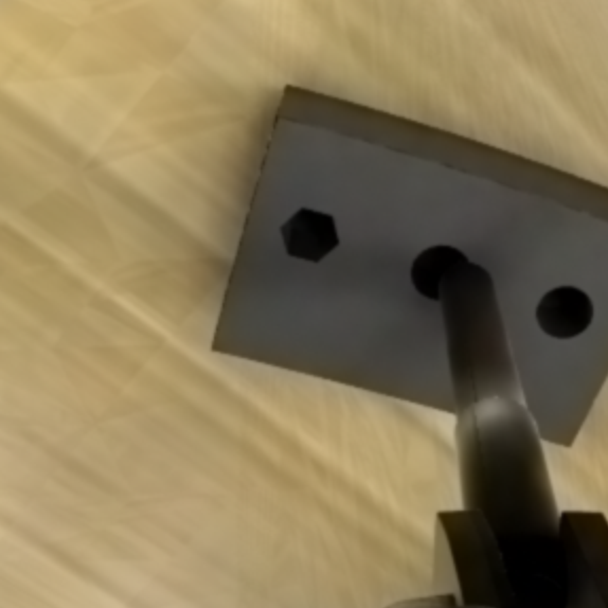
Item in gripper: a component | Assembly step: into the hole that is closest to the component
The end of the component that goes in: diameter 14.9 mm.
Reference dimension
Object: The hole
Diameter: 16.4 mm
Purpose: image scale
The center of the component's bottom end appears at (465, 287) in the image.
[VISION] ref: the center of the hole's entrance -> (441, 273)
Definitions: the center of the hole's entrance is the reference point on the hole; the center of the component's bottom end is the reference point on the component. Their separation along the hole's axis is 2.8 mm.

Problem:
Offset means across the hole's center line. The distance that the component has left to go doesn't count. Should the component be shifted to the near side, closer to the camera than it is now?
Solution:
Yes
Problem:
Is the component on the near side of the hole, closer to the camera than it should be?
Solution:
No
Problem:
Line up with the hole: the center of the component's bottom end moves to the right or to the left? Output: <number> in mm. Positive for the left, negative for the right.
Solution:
+5.7
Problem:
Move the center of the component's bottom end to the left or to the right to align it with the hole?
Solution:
Left
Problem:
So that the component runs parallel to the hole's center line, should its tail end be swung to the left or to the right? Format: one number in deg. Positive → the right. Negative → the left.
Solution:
+0.9
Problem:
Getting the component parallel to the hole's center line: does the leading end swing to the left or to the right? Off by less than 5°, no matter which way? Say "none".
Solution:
none
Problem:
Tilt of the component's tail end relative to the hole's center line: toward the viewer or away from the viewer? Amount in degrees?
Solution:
2.4° toward
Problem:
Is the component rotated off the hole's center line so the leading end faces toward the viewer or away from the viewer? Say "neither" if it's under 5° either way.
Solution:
neither
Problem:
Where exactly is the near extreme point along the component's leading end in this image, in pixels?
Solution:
(460, 262)
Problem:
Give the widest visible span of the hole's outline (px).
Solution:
61
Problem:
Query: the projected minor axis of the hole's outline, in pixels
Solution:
55
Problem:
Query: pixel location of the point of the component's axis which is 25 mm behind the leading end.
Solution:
(473, 323)
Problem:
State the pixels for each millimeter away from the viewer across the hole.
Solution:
3.3
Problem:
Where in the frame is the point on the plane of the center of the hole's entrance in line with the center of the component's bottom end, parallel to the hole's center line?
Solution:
(464, 283)
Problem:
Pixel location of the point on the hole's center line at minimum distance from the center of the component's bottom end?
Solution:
(442, 277)
